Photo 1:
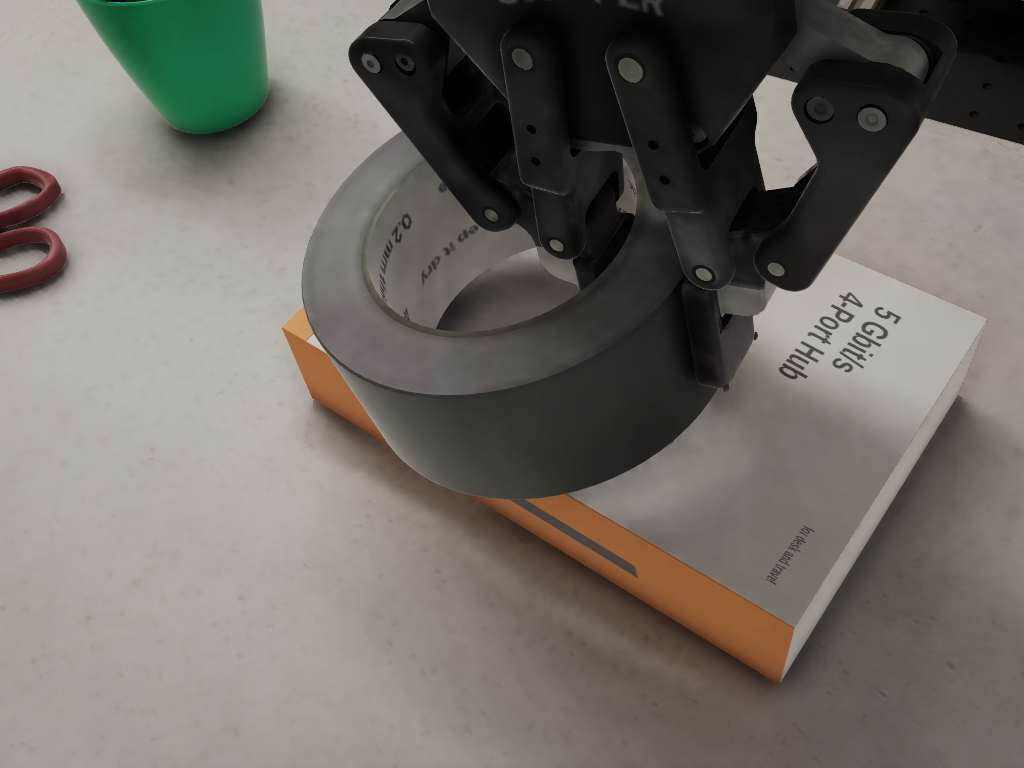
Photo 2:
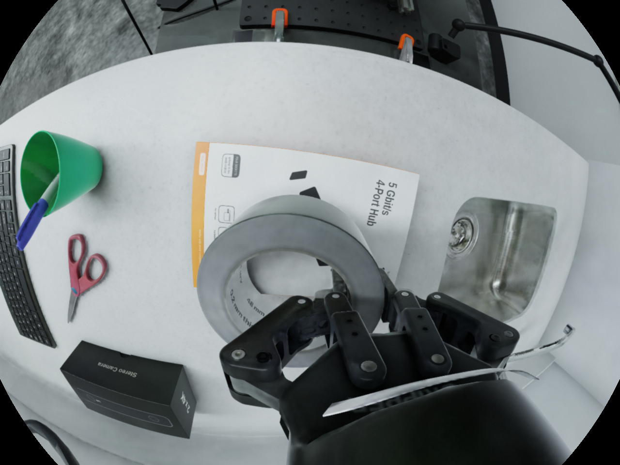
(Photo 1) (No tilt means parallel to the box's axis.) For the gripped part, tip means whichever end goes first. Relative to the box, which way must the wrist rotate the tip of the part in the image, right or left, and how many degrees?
Left, 11 degrees
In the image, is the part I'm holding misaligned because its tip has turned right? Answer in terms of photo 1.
Yes
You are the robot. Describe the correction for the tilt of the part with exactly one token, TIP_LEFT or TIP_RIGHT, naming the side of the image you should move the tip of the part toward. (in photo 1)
TIP_LEFT
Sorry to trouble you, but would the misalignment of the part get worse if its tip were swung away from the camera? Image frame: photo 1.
No
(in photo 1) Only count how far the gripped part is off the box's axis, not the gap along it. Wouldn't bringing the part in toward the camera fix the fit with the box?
No
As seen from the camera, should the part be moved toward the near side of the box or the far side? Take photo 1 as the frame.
far
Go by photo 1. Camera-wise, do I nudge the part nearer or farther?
farther
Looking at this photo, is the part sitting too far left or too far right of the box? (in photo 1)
It's sitting too far left.
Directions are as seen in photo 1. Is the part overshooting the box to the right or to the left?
left
